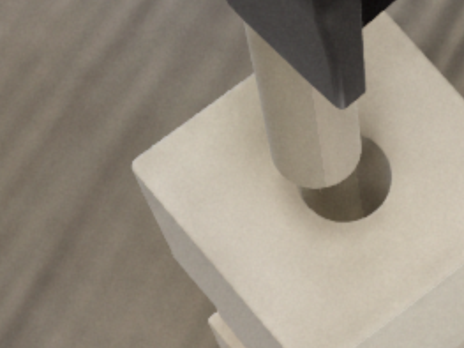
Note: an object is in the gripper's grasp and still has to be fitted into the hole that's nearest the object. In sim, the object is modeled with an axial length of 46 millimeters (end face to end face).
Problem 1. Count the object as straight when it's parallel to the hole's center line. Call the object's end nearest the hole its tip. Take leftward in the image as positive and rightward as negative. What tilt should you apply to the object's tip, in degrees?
-2°
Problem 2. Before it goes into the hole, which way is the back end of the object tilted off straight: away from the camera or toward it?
The back end is tilted 5° away from the camera.
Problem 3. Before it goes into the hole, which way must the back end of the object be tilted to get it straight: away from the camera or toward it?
The back end must be tilted 5° toward the camera.
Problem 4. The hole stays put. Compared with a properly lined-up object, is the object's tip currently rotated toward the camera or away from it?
The tip is rotated 5° toward the camera.
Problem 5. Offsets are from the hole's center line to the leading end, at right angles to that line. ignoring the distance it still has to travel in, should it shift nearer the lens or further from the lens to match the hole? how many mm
nearer the lens, 1.2 mm
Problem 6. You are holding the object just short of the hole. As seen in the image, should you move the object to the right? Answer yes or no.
Yes
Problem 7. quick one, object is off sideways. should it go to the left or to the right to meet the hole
to the right
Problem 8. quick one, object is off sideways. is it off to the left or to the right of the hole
to the left
